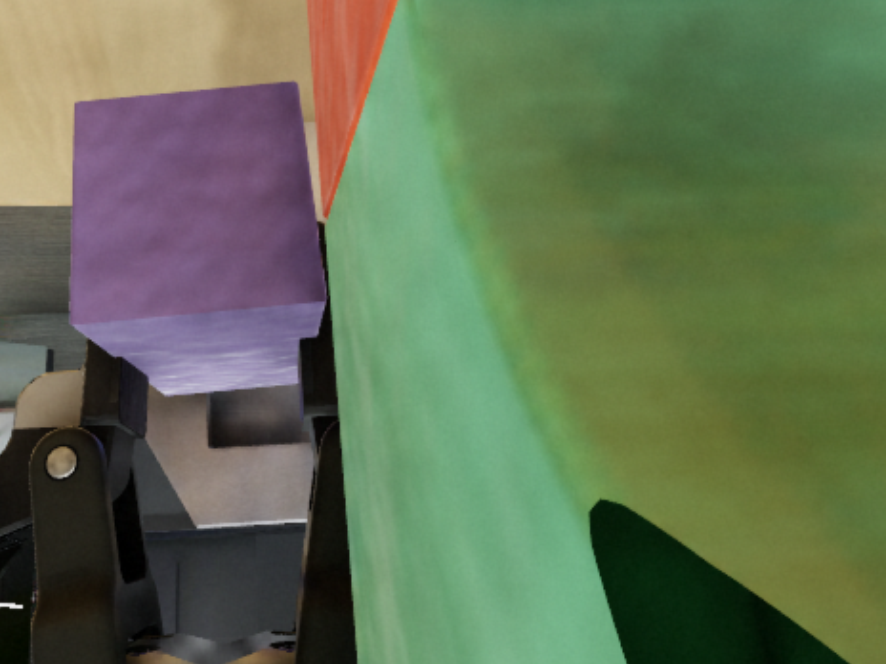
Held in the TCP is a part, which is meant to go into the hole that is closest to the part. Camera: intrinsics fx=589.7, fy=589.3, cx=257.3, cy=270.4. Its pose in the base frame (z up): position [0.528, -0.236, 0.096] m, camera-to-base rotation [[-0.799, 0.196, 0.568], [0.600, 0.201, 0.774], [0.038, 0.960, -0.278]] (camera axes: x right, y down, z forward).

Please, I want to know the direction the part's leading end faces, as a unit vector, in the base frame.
[0.57, 0.82, 0.06]
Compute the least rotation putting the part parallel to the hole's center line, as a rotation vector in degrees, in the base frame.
[-3, 2, -2]
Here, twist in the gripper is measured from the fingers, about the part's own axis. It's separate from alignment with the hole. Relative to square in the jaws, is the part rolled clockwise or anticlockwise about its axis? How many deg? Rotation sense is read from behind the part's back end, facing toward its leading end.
Anticlockwise, 3°
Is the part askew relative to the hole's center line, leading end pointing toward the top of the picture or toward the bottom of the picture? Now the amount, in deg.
Down, 3°
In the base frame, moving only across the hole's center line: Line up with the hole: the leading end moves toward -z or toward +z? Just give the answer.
+z
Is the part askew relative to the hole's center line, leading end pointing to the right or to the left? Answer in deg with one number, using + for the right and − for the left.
+2
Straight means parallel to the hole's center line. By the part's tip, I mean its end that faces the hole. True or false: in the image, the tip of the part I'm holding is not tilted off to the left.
True
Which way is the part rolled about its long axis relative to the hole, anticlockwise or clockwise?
Anticlockwise
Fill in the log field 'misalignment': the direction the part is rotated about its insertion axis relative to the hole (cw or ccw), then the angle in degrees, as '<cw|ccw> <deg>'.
ccw 2
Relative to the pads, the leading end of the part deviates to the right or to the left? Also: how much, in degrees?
Left, 1°
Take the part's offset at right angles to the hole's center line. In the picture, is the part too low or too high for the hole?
It's too high in the picture.
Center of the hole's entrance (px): [273, 372]
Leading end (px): [229, 319]
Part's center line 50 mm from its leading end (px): [209, 252]
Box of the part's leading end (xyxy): [159, 249, 305, 396]
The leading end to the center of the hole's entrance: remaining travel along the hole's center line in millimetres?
Can't tell exactly when looking along the axis: probably 0 to 15 mm. A side view would settle it.
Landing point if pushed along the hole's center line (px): [231, 325]
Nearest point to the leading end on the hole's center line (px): [274, 369]
